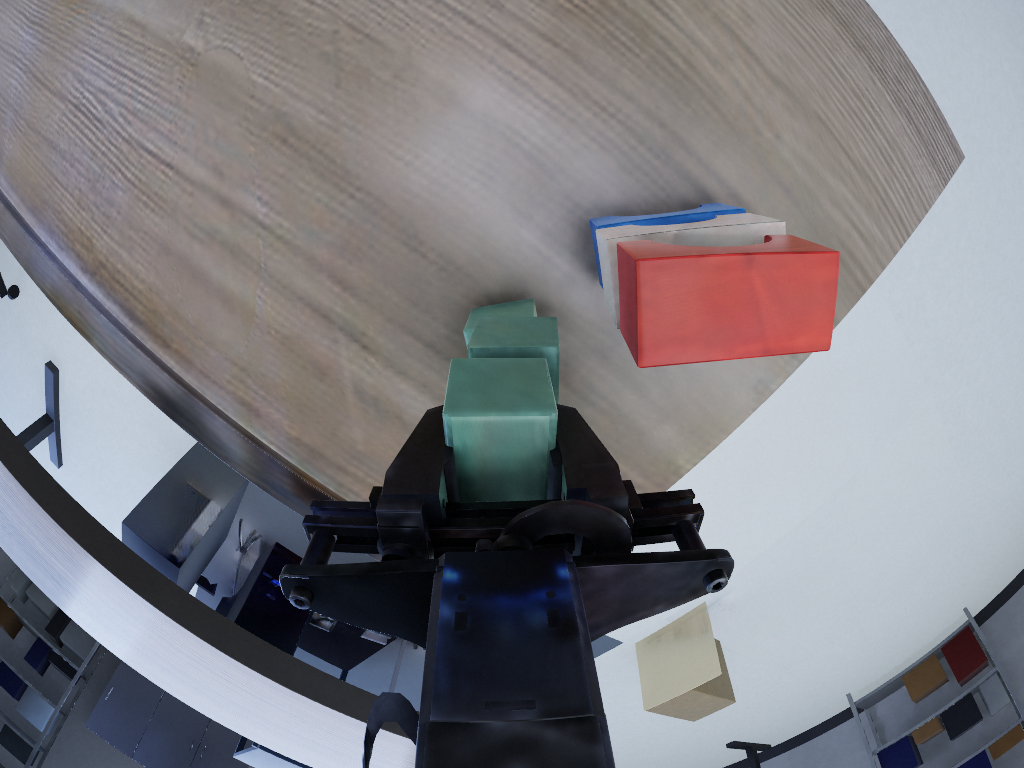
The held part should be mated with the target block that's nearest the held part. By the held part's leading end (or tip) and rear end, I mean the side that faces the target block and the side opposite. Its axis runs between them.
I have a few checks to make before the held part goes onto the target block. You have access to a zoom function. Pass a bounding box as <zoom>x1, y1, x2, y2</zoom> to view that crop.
<zoom>400, 290, 710, 600</zoom>
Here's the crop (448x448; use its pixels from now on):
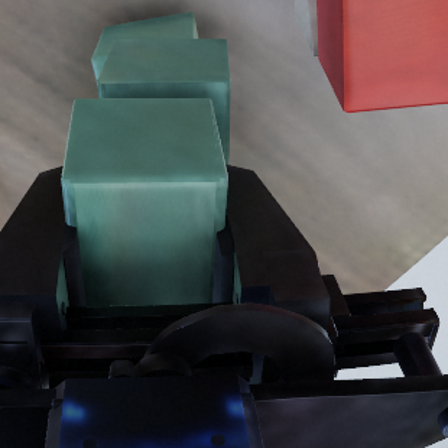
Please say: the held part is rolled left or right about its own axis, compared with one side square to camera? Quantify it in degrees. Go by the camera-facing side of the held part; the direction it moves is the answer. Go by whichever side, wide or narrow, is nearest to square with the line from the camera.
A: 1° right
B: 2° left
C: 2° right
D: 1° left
C
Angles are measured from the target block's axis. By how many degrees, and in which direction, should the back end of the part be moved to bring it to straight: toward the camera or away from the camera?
4°, toward the camera
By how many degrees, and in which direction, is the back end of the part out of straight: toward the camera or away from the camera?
4°, away from the camera
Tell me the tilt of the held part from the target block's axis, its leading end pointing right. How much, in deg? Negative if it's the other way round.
-7
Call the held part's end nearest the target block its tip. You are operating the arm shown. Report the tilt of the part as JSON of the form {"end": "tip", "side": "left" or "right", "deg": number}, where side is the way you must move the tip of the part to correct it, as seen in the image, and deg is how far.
{"end": "tip", "side": "right", "deg": 7}
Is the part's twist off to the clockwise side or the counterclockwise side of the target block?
clockwise
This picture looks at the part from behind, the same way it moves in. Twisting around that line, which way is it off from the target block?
Clockwise.
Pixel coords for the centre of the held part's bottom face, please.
(144, 211)
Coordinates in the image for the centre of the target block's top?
(165, 197)
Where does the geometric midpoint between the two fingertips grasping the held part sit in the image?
(145, 212)
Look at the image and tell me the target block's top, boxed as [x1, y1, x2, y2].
[96, 82, 230, 292]
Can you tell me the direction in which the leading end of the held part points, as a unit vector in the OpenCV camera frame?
[-0.06, -0.52, 0.85]
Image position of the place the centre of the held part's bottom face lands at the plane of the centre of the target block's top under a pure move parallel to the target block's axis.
(146, 196)
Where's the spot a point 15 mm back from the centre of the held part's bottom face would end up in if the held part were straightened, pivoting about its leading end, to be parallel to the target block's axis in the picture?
(138, 250)
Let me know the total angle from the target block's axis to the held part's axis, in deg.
8
